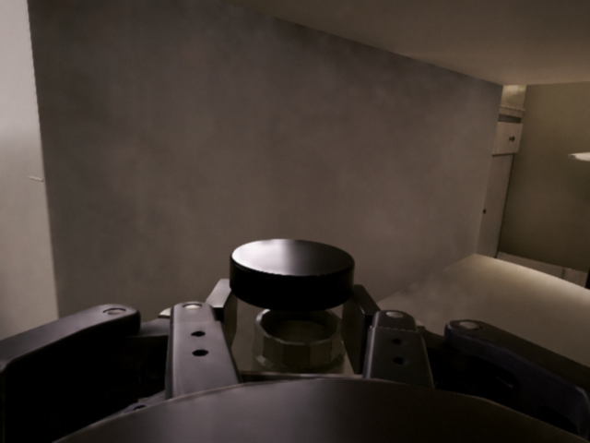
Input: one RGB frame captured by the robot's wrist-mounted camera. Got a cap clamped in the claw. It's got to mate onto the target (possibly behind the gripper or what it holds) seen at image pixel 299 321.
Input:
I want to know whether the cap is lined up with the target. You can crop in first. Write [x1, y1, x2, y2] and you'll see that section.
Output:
[100, 123, 420, 443]
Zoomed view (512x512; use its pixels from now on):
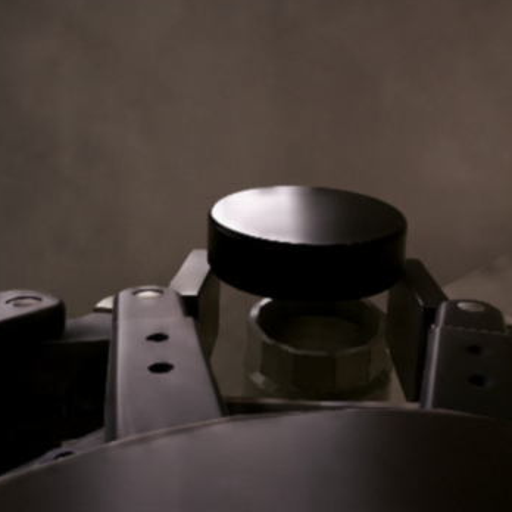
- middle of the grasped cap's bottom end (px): (305, 260)
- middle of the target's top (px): (319, 318)
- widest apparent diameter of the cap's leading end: 197 px
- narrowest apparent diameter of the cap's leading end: 75 px
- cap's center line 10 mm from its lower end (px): (308, 219)
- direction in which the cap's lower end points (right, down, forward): [-0.05, 0.97, 0.22]
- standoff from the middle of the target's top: 27.3 mm
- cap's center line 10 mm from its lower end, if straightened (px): (307, 219)
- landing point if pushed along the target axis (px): (301, 366)
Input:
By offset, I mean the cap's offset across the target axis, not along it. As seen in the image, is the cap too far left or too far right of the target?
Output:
Too far left
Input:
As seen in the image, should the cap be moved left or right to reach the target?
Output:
Right
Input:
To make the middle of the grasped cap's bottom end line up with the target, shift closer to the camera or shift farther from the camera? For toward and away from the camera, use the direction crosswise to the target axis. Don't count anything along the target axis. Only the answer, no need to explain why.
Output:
farther
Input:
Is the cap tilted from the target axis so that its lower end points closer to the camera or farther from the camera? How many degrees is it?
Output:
1° closer
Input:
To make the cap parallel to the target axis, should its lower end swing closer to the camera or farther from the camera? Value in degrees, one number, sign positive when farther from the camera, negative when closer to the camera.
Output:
1
